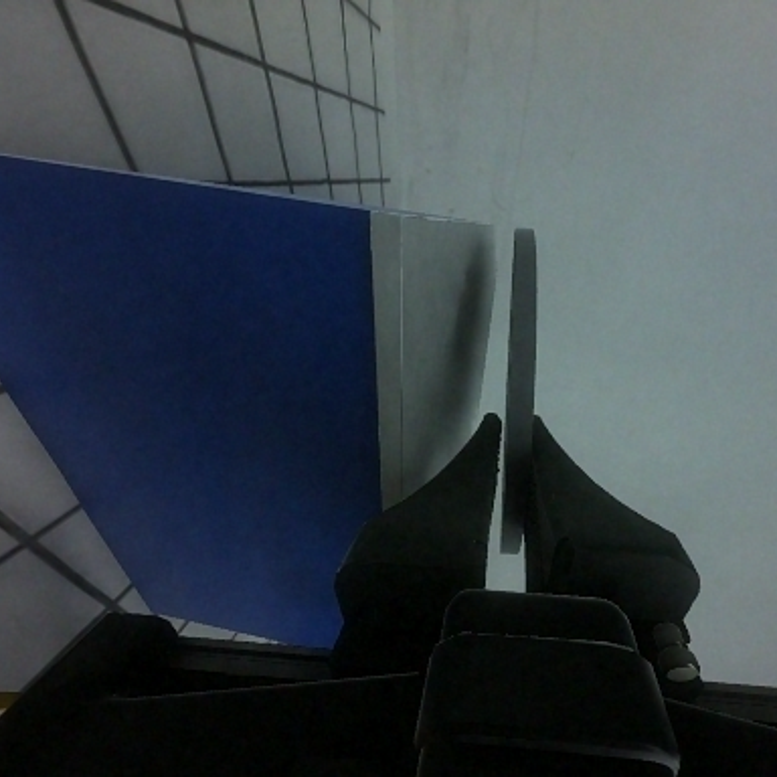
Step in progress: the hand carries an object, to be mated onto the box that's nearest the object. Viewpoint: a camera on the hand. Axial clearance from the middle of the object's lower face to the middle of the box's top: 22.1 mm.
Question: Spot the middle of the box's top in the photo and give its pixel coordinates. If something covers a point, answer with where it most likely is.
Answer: [464, 400]
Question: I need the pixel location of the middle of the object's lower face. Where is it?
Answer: [506, 390]
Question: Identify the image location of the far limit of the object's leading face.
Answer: [505, 393]
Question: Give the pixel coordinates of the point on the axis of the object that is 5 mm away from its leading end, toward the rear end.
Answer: [516, 390]
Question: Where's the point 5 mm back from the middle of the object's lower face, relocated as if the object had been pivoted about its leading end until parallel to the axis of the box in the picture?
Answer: [516, 392]
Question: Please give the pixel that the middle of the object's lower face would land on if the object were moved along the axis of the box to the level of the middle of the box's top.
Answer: [465, 382]
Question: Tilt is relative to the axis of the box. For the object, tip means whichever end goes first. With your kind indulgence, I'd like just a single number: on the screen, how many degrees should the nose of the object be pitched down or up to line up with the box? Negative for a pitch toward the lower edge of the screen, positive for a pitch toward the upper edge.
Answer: +7°
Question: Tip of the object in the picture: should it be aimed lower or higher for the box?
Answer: higher
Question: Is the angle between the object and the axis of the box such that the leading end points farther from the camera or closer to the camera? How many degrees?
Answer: 1° closer
